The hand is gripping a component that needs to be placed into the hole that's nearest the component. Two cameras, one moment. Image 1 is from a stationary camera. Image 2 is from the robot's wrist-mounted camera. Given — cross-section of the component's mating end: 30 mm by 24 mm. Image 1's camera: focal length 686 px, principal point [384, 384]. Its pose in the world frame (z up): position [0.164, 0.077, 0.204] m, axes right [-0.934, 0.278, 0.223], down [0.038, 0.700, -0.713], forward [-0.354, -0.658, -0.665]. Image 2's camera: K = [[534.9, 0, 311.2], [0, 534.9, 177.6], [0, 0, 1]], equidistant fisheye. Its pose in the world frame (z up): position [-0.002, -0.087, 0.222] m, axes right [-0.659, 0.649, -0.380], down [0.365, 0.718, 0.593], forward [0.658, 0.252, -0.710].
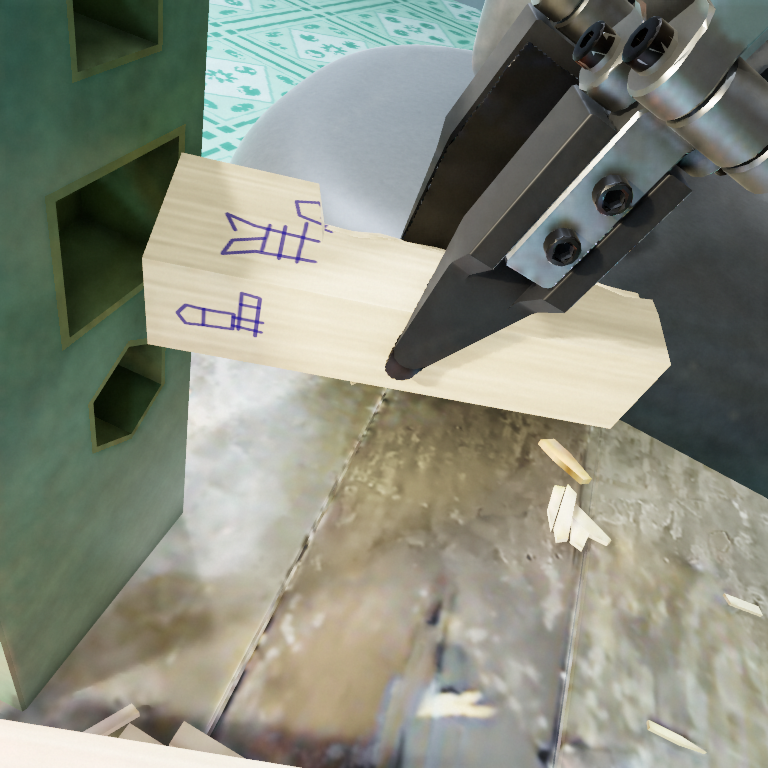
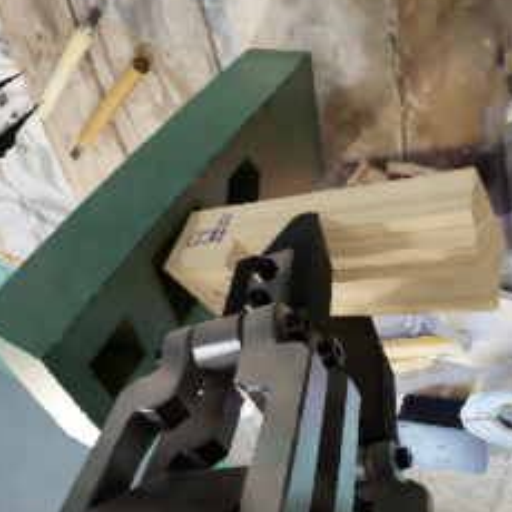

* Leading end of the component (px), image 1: [164, 248]
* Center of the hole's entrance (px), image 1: [125, 234]
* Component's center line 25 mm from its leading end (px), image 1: [289, 274]
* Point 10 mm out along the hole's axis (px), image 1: [170, 253]
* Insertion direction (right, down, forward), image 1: [-0.91, -0.40, 0.12]
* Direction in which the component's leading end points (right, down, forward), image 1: [-0.97, -0.18, -0.16]
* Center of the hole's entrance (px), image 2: [187, 267]
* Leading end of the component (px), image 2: [204, 265]
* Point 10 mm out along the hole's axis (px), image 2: [210, 273]
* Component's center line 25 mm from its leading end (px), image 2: [258, 261]
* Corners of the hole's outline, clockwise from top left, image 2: [196, 204], [218, 272], [180, 326], [151, 260]
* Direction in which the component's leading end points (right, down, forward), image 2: [-0.83, 0.15, 0.54]
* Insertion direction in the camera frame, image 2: [-0.92, -0.15, 0.37]
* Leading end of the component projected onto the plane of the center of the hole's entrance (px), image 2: [187, 260]
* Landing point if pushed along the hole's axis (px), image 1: [132, 234]

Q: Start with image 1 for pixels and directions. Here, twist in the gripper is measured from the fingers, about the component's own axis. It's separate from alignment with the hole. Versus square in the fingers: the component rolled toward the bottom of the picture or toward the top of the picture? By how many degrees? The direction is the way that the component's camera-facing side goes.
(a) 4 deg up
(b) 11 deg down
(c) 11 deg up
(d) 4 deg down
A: b

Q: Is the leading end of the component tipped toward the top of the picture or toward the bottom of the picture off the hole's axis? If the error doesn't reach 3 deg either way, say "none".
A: Down

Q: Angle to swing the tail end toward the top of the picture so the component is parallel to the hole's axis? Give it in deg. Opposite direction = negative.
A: -12

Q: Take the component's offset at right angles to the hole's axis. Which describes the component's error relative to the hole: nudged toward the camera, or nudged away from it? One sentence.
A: It's nudged away from the camera.

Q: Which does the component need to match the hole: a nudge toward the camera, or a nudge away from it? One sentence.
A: It needs a nudge toward the camera.

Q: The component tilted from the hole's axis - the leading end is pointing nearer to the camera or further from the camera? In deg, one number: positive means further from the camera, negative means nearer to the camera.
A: -17

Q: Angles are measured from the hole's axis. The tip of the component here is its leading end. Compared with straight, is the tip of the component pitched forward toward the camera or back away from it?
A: The tip is pitched forward toward the camera.

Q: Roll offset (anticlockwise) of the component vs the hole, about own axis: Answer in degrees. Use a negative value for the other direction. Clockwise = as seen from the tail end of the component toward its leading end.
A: +11

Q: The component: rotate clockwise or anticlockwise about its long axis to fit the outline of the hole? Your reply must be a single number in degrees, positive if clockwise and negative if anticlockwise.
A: +11
